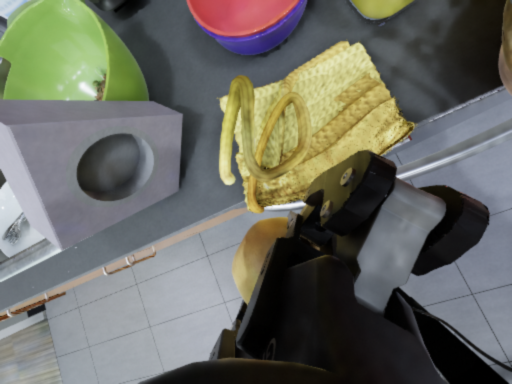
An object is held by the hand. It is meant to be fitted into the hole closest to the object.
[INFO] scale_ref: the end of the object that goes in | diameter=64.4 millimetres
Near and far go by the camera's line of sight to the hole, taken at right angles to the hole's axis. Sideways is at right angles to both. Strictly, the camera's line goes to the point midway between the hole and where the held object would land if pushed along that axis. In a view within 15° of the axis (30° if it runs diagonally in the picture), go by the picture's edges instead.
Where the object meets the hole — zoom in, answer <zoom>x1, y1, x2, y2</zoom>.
<zoom>30, 60, 330, 360</zoom>
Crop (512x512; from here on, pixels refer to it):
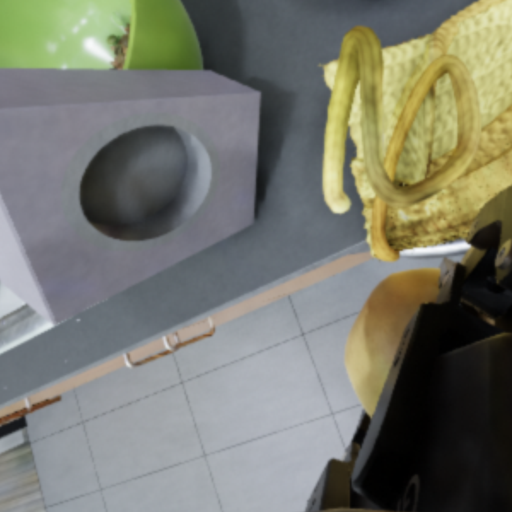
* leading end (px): (360, 312)
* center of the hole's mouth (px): (156, 185)
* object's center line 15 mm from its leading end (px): (390, 329)
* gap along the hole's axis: 127 mm
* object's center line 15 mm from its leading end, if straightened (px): (390, 330)
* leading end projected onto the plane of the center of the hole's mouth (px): (155, 193)
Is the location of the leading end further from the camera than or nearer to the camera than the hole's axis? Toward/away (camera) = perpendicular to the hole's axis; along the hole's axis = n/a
further
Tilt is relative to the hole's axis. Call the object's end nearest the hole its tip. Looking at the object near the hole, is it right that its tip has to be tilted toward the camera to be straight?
No
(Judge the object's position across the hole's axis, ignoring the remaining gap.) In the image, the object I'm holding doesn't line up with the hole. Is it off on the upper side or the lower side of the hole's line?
lower
